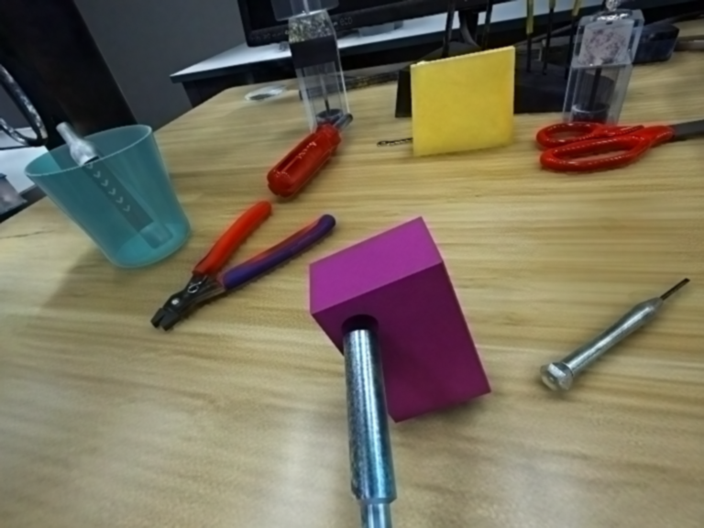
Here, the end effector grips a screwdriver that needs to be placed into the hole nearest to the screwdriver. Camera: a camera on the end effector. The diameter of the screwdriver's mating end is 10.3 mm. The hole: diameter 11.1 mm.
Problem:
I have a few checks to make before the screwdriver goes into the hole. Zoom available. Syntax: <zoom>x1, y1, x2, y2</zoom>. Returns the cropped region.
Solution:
<zoom>300, 250, 510, 460</zoom>
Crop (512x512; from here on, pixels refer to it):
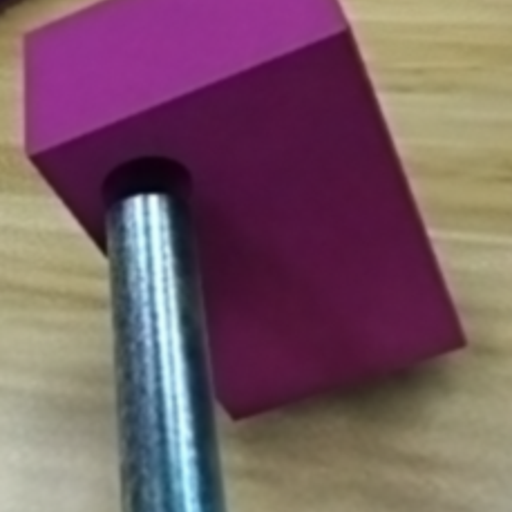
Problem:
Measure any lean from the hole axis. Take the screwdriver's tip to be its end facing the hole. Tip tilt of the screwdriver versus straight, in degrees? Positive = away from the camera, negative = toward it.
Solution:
-15°
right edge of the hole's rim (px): (193, 181)
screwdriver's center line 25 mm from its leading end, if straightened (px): (179, 407)
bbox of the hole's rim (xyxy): [100, 156, 193, 220]
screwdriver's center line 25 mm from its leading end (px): (167, 434)
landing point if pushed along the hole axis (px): (147, 201)
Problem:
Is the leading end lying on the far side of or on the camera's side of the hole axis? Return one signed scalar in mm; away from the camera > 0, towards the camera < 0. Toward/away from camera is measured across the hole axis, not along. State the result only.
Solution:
2
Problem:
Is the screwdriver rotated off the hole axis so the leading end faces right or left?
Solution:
right
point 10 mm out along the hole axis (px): (157, 257)
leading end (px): (148, 210)
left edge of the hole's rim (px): (101, 196)
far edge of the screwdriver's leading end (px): (152, 227)
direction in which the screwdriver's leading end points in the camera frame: [-0.06, -0.80, 0.59]
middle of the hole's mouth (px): (147, 189)
